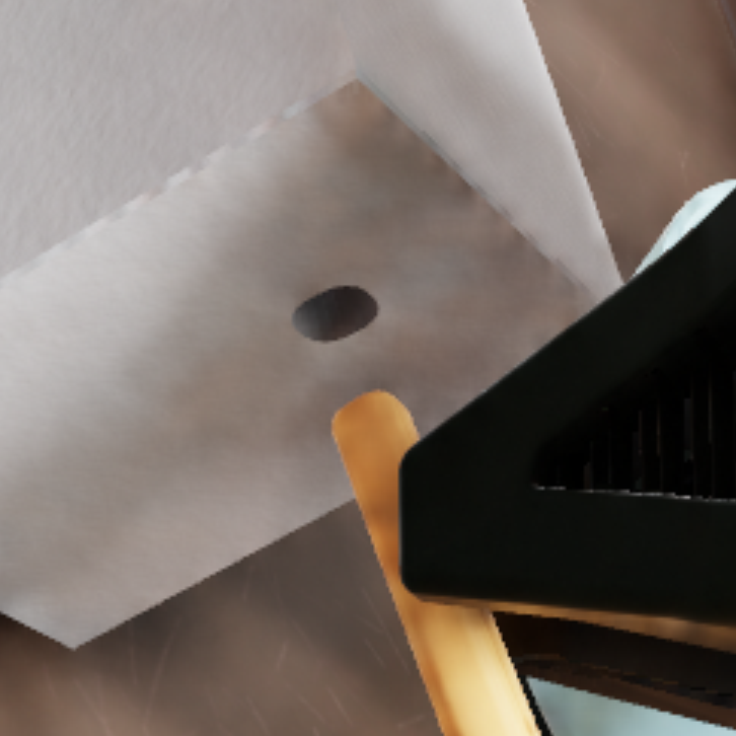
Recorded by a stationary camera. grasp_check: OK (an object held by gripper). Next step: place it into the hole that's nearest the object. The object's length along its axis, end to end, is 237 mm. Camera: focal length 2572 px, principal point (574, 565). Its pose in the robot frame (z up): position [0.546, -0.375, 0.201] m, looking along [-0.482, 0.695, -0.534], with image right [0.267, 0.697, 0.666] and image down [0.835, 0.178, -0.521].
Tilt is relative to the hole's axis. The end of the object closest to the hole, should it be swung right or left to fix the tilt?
It should be swung right.
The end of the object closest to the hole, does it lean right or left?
It leans left.
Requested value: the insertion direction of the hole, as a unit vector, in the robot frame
[-1.00, 0.00, 0.00]
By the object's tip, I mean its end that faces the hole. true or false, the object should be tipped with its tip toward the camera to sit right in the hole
true
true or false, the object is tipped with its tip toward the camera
false
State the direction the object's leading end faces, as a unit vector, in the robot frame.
[-0.99, 0.02, -0.11]
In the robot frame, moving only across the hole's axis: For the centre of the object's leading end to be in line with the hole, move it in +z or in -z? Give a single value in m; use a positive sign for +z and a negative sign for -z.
0.000
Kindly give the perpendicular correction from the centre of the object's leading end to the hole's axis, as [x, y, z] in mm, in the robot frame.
[0.0, -0.2, -0.3]
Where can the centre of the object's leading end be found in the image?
(367, 412)
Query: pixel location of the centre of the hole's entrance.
(335, 314)
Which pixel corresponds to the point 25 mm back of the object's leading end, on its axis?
(447, 618)
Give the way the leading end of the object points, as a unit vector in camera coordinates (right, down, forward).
[-0.33, -0.77, 0.55]
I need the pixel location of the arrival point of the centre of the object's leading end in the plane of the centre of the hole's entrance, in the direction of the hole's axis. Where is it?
(338, 313)
